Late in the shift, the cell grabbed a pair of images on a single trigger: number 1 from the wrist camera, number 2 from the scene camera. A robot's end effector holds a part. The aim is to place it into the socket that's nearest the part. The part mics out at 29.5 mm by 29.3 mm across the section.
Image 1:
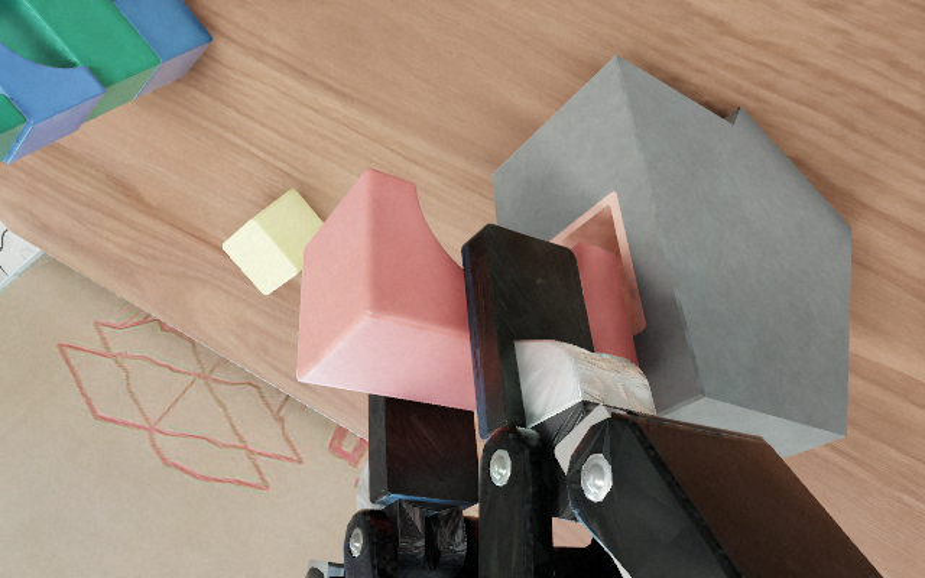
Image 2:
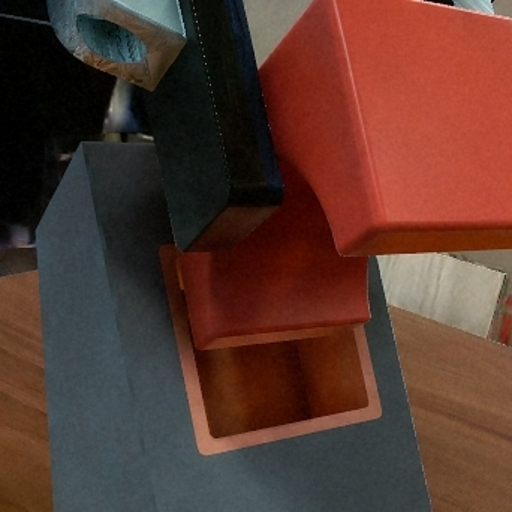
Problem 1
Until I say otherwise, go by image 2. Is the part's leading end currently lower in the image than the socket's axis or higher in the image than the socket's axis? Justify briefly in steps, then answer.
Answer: Leading end at (258, 263), socket at (277, 336)
Gap along the axis ≈ 1.4 mm
Pushed straight in, it lands at (255, 265)
Its miss has a component of 66.3 px toward the top of the picture
Scale that way ≈ 5.33 px/mm
Offset = 66.3 / 5.33 = 12.4 mm
So: higher

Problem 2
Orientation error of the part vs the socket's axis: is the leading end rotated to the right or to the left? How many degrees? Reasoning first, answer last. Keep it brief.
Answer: Leading end at (258, 263)
50 mm back along its center line: (411, 146)
If it were straight, that would be at (406, 154)
The difference has a component of 5.4 px to the right
At about 6.85 px/mm, that's 5.4 / 6.85 = 0.8 mm
Its tail end leans asin(0.8 / 50) = 1° that way, so its leading end points to the left
So: 1 deg left

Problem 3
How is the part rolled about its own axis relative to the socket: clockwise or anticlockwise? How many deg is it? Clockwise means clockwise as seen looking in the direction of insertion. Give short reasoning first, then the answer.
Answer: Across its leading end, its midline runs from (242, 185) to (274, 343)
Matched to the socket, that would run from (241, 185) to (275, 343)
So it's rolled about 1° clockwise
So: 1 deg clockwise

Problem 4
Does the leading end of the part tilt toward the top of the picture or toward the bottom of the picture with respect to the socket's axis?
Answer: down

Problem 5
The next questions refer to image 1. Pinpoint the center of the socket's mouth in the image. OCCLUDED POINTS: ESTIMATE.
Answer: (573, 293)

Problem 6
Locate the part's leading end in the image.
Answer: (581, 340)

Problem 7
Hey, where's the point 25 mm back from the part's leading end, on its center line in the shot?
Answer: (489, 316)

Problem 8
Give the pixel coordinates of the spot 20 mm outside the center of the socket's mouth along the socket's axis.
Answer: (505, 270)

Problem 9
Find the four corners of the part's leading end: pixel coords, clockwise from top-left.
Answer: (532, 310), (616, 251), (643, 377), (548, 425)

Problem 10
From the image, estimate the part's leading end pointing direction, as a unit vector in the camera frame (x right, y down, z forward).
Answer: [0.83, 0.23, 0.51]

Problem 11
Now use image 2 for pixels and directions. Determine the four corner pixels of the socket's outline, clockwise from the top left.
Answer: (174, 256), (335, 247), (370, 407), (210, 439)

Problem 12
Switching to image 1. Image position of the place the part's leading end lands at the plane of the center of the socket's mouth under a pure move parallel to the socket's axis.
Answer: (586, 341)
